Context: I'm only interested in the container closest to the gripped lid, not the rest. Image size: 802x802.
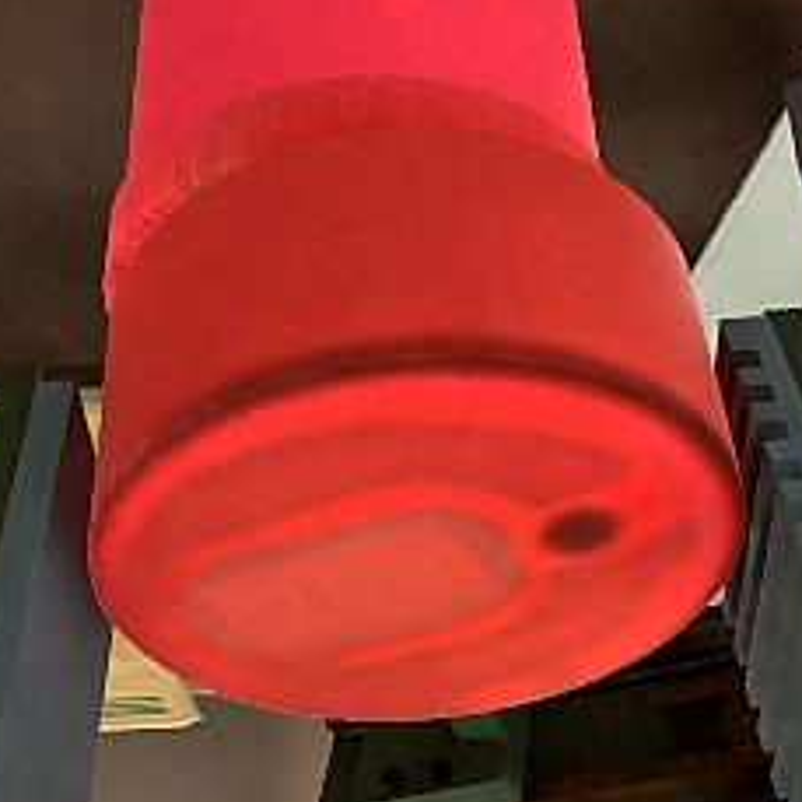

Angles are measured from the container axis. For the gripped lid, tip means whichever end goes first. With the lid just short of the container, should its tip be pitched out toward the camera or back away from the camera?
Out toward the camera
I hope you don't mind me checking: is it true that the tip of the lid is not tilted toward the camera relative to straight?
Yes
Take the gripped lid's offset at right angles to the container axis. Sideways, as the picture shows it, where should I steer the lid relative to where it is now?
Further left
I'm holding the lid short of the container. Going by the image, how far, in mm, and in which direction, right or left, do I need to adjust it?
3 mm, left
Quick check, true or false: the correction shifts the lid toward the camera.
False
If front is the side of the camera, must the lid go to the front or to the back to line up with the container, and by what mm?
To the back, 2 mm.
